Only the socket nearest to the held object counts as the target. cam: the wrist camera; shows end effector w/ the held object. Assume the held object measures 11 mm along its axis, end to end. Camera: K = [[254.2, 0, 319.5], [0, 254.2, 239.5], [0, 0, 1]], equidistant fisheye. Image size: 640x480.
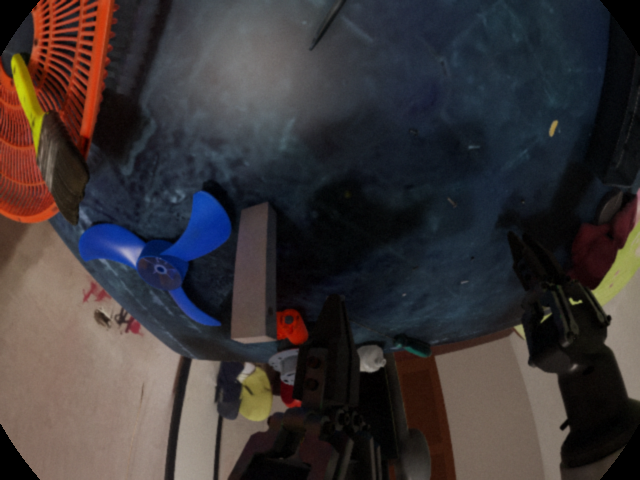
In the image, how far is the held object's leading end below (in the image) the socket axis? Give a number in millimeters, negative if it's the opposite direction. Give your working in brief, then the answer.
Leading end at (326, 302), socket at (270, 311)
Gap along the axis ≈ 34.3 mm
Pushed straight in, it lands at (271, 311)
Its miss has a component of 0.2 px toward the top of the picture
Scale that way ≈ 1.65 px/mm
Offset = 0.2 / 1.65 = 0.1 mm
Answer: -0.1

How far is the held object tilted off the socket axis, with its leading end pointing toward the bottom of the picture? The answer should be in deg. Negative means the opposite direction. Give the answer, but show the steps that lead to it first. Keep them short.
Leading end at (326, 302)
10 mm back along its center line: (343, 297)
If it were straight, that would be at (343, 299)
The difference has a component of 1.6 px toward the top of the picture
At about 1.78 px/mm, that's 1.6 / 1.78 = 0.9 mm
Its back end leans asin(0.9 / 10) = 5° that way, so its leading end points toward the bottom of the picture
Answer: 5
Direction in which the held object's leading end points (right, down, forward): [-0.93, 0.31, 0.18]
